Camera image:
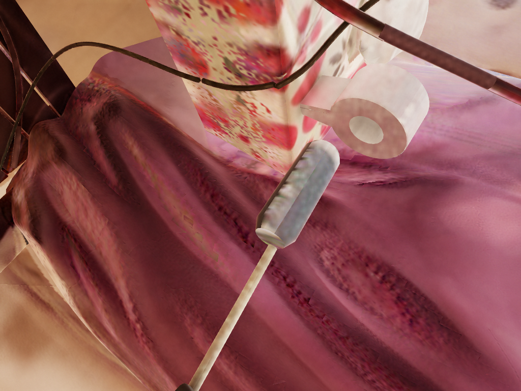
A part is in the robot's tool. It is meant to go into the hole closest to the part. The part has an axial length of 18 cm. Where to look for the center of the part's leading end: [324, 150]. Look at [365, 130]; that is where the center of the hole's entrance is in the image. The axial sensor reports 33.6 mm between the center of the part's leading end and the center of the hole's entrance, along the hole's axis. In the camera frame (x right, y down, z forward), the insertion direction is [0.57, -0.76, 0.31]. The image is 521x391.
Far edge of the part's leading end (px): [319, 159]
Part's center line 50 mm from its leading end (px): [283, 218]
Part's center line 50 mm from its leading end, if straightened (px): [275, 220]
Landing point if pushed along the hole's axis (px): [353, 109]
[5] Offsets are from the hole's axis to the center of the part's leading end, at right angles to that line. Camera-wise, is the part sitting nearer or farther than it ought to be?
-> nearer
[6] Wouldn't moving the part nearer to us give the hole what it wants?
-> No
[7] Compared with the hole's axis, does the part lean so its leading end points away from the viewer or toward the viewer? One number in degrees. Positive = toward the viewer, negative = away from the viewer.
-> -9
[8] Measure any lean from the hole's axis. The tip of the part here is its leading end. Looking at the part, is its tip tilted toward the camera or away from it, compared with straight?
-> away
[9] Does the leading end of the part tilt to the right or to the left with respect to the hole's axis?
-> Left
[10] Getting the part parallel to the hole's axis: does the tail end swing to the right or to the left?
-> Left
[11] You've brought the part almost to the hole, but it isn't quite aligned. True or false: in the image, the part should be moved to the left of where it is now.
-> False
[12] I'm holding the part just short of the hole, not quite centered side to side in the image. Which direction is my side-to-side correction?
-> Rightward.
